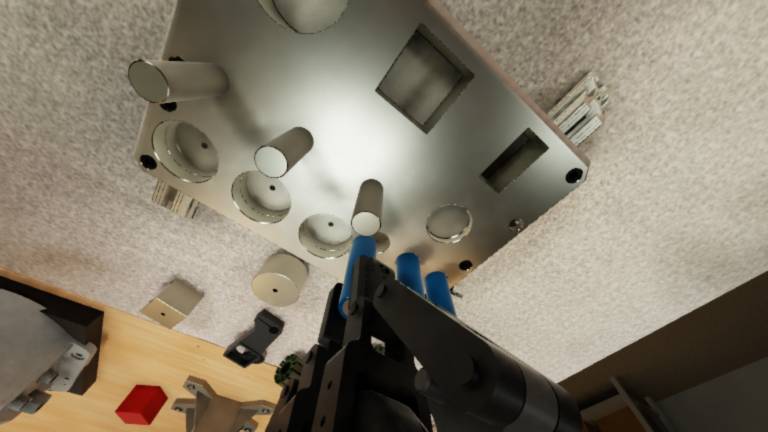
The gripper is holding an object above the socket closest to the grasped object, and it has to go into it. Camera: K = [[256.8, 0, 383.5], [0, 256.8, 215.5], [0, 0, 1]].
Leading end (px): x=364, y=245
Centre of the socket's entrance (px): x=377, y=242
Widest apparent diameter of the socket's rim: 25 px
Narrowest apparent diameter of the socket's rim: 20 px
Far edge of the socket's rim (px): x=375, y=252
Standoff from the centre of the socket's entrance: 3 mm
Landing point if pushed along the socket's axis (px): x=364, y=242
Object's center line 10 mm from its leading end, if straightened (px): x=362, y=253
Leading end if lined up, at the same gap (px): x=376, y=245
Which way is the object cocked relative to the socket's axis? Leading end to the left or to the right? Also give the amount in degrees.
Left, 1 deg
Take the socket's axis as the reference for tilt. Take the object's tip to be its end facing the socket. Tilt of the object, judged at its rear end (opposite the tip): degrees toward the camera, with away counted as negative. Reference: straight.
6°
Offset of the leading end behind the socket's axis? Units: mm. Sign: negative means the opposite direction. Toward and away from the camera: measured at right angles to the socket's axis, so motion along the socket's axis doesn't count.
1
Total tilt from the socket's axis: 6 deg
